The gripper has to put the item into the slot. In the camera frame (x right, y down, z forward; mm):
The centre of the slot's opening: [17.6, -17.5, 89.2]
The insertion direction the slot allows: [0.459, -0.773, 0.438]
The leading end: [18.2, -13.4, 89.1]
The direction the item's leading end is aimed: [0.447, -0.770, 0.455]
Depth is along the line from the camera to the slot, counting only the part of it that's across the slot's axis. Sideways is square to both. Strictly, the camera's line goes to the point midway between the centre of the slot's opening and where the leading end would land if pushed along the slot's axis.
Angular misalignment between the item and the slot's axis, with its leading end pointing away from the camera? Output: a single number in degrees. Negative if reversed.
+1

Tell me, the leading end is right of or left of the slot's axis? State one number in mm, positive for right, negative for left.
+2

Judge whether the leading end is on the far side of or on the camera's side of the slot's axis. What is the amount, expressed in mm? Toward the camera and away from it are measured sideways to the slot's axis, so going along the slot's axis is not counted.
Far side, 2 mm

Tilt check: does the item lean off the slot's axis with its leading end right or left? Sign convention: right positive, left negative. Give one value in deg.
-1
